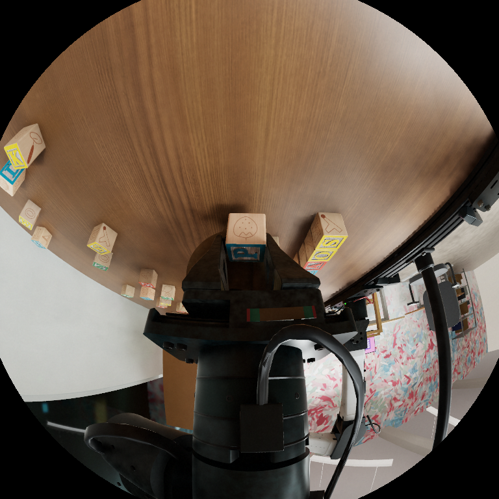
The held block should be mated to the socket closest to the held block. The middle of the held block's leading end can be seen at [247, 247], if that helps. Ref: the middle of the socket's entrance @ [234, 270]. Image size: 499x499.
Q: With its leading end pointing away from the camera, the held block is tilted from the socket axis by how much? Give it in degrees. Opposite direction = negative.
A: -1.1
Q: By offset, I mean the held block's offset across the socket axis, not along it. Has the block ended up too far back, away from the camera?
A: Yes
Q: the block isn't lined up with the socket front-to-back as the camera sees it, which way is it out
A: back, away from the camera
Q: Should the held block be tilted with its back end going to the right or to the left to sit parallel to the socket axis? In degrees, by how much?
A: 0.2° left
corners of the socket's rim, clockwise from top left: [217, 253], [253, 253], [253, 289], [213, 288]
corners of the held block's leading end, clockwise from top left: [231, 233], [263, 233], [263, 262], [229, 261]
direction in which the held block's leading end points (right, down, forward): [0.01, 0.50, 0.87]
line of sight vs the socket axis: 22.8°
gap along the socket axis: 7.5 mm
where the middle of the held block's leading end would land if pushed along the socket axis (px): [247, 251]
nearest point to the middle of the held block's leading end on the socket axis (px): [233, 267]
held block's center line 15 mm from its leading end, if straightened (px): [246, 238]
